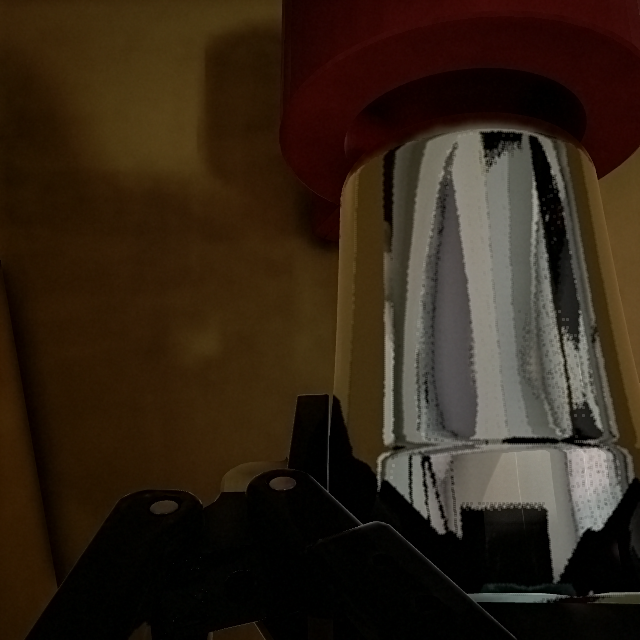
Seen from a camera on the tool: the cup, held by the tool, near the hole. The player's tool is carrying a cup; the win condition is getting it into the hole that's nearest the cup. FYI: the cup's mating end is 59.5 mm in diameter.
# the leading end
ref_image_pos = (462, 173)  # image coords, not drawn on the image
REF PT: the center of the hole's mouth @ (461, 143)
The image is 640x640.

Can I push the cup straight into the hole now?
No. Shift the cup 10.2 mm away from the camera. Then guide it straight in.
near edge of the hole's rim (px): (457, 70)
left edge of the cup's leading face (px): (351, 186)
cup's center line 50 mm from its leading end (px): (478, 379)
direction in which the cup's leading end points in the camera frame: [-0.01, -0.95, 0.31]
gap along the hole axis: 14.3 mm
